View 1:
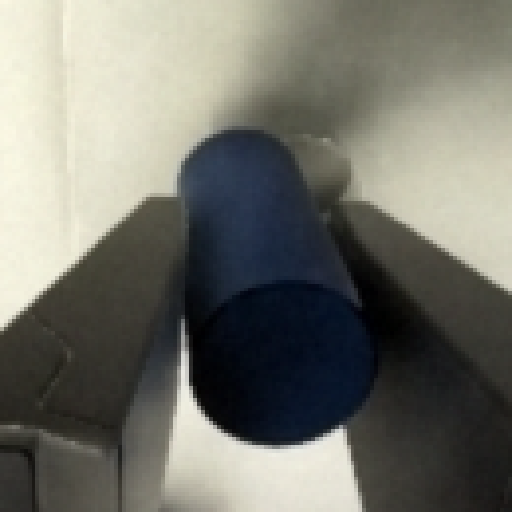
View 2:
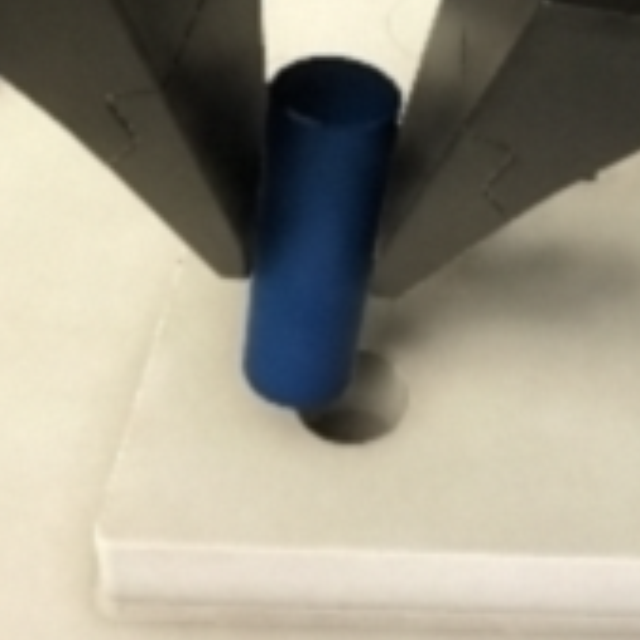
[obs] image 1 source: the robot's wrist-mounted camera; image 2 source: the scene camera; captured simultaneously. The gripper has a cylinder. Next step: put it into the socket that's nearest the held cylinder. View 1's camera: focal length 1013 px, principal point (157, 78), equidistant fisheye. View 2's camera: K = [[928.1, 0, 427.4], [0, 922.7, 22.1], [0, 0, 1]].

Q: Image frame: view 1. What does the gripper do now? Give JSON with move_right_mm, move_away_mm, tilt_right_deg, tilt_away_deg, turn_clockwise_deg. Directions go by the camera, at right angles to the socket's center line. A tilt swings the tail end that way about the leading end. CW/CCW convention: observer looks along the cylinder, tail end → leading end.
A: {"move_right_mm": 7.8, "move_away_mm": 2.9, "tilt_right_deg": -5, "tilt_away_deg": -1, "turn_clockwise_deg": 0}
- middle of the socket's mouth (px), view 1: (299, 196)
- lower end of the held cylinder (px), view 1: (239, 187)
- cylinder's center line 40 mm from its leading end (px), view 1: (273, 323)
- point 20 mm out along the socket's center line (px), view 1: (307, 252)
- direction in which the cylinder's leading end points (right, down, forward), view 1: [0.00, -0.21, 0.98]
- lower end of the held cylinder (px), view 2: (298, 364)
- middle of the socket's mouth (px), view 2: (351, 393)
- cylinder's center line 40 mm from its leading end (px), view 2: (328, 147)
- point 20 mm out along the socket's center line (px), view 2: (356, 293)
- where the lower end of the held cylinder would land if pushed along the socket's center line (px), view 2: (298, 379)
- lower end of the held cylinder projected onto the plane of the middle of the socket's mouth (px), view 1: (239, 180)
